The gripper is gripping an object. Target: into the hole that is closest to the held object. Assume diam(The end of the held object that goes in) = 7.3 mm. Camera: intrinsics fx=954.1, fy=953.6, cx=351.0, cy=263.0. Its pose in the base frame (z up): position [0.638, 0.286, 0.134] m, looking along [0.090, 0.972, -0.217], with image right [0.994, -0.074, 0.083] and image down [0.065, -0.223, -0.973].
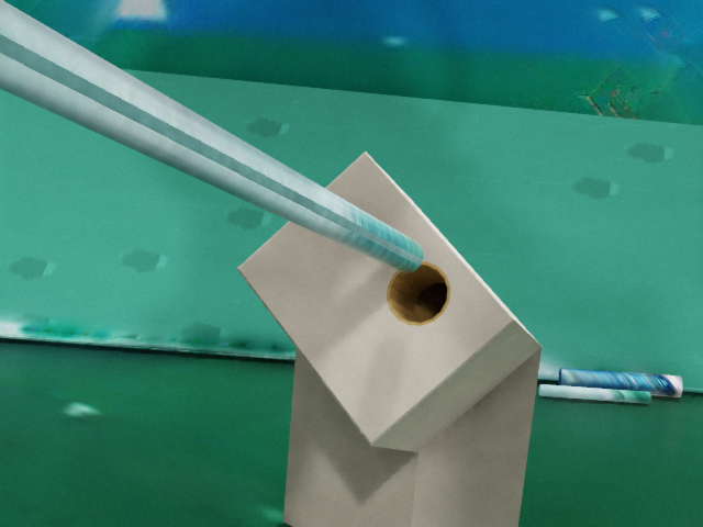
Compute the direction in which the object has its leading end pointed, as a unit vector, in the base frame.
[0.44, 0.84, -0.31]

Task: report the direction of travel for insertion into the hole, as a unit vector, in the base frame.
[0.42, 0.82, -0.38]

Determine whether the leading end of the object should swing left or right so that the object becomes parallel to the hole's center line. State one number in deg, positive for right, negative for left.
-1.5

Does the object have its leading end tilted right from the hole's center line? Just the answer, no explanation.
yes

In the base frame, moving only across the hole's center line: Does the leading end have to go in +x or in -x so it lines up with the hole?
+x

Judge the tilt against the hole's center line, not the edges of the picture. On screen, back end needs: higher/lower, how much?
Higher, 4.1°

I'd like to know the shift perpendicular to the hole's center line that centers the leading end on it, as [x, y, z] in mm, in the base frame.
[1.6, -3.8, -6.5]

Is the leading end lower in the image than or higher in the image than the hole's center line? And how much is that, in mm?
higher, 8 mm

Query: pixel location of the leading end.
x=407, y=256

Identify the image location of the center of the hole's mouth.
x=418, y=293

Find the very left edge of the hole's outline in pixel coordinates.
x=389, y=295

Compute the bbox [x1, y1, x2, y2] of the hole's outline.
[390, 264, 447, 322]

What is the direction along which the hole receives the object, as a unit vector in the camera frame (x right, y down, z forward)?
[0.32, 0.22, 0.92]

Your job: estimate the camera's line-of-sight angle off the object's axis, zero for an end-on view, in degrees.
19.3 degrees

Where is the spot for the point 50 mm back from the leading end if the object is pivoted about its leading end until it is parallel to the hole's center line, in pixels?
x=326, y=189

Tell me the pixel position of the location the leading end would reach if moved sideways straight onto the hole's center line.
x=413, y=290

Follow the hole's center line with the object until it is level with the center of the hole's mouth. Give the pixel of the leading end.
x=411, y=259

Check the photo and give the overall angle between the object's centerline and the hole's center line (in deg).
4.4 degrees

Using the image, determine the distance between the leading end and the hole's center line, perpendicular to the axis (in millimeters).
8 mm
